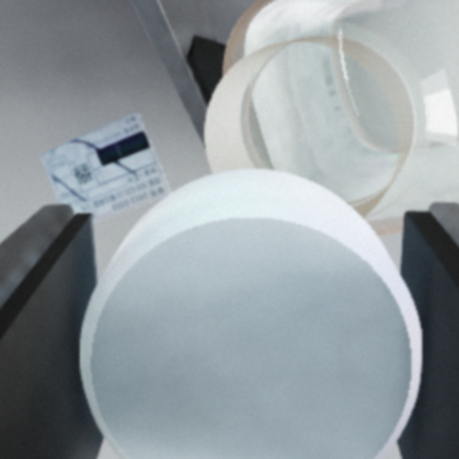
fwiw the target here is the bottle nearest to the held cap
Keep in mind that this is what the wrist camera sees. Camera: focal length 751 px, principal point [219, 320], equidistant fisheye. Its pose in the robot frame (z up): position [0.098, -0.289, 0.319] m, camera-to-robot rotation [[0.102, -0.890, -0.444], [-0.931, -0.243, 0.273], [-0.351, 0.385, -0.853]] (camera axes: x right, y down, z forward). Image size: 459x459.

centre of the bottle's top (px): [298, 140]
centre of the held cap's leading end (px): [252, 311]
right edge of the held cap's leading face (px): [393, 316]
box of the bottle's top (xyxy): [205, 40, 399, 237]
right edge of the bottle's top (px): [399, 150]
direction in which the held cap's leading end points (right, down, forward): [0.05, -0.35, 0.94]
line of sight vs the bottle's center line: 17.8 deg
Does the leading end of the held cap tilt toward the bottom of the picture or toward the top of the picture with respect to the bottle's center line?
down
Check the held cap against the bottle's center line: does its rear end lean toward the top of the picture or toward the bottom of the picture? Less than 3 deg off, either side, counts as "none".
up
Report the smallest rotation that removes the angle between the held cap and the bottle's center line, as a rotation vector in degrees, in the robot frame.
[-17, -6, 0]
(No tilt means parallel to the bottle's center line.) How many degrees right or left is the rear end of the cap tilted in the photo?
17.9° right.
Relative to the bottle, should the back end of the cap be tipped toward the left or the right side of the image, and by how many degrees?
Toward the left side, 17.9 degrees
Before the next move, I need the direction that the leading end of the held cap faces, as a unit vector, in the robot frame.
[-0.10, 0.30, -0.95]
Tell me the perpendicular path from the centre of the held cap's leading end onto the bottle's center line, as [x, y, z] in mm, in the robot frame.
[16.2, 4.6, 0.0]
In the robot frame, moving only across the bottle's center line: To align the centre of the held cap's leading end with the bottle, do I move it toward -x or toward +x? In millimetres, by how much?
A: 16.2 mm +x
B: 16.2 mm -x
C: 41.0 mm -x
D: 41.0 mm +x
A
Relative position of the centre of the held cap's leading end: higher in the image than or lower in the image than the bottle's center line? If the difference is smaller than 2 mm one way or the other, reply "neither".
lower
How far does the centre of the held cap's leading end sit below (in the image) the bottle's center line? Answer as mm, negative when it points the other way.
16.6
